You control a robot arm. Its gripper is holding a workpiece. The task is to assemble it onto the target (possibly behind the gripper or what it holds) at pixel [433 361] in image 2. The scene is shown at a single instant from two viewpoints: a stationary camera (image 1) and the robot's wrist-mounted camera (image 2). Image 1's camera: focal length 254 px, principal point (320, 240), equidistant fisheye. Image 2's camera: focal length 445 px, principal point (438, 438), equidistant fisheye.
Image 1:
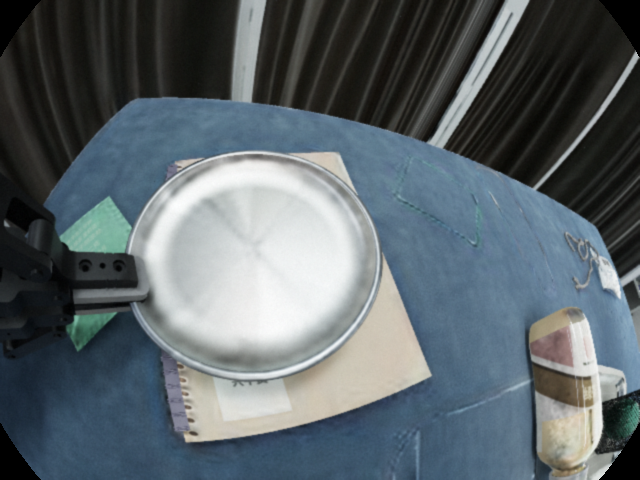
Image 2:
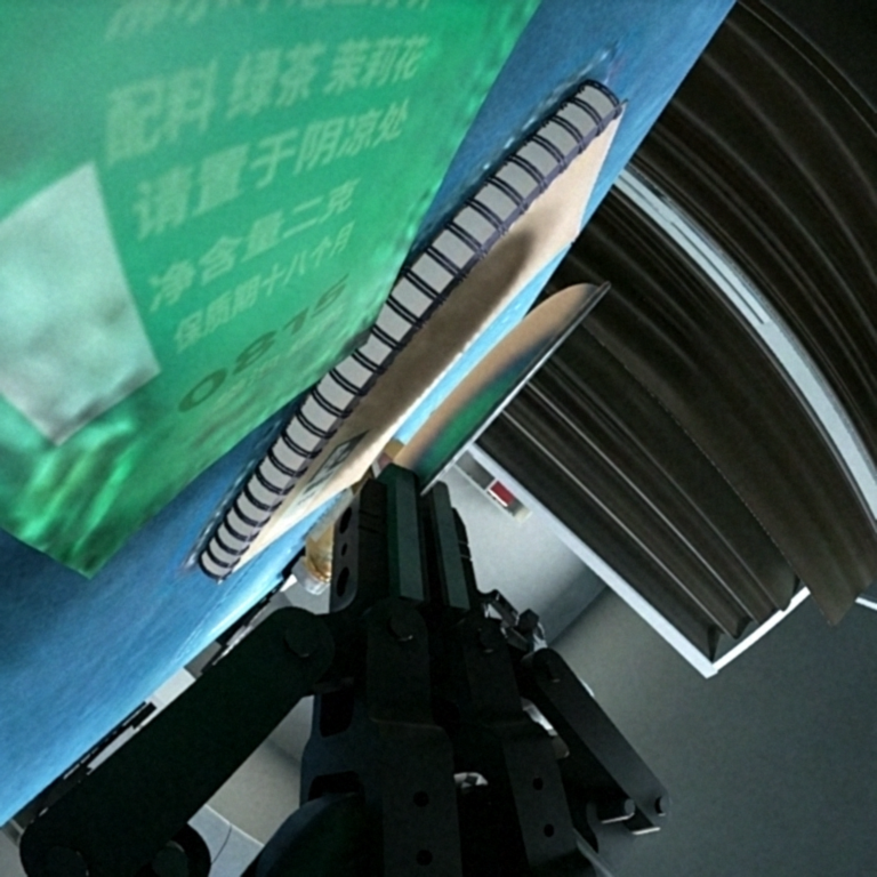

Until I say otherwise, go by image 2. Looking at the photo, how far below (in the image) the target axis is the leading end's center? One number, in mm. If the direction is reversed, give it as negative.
6.5
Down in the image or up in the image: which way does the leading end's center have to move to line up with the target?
up
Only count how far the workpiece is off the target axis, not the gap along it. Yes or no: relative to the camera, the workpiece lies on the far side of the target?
No
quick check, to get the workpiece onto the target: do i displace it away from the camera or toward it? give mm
away from the camera, 12.9 mm
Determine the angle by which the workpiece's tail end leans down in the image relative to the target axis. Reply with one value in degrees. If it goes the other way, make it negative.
-1
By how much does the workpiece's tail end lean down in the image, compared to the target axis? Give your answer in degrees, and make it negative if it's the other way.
-1
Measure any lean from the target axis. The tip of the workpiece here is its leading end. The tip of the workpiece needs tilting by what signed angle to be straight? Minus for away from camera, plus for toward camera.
+3°
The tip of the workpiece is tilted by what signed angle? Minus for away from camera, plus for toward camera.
-3°
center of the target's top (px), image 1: (274, 256)
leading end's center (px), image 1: (253, 248)
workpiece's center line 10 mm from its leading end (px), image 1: (252, 238)
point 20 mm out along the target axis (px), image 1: (277, 238)
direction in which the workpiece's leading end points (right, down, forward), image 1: [-0.17, 0.55, 0.82]
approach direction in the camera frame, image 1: [-0.23, 0.54, 0.81]
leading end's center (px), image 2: (457, 405)
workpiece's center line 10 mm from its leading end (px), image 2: (476, 422)
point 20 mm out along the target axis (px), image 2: (469, 394)
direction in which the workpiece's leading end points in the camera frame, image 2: [-0.74, -0.67, 0.06]
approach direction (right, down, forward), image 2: [-0.74, -0.68, 0.01]
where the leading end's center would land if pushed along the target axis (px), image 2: (419, 371)
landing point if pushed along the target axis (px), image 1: (253, 264)
